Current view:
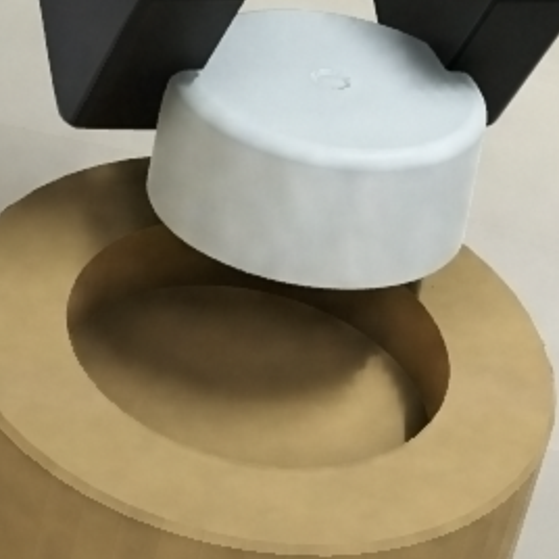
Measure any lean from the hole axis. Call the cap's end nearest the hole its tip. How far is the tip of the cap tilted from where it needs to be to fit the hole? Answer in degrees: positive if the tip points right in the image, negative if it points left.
+3°
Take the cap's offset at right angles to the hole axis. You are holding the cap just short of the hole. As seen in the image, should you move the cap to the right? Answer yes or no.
No
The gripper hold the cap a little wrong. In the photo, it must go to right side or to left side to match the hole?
Left side
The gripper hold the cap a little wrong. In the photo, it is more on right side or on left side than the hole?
Right side
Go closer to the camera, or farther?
Closer.
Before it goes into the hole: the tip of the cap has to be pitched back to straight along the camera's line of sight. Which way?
Away from the lens
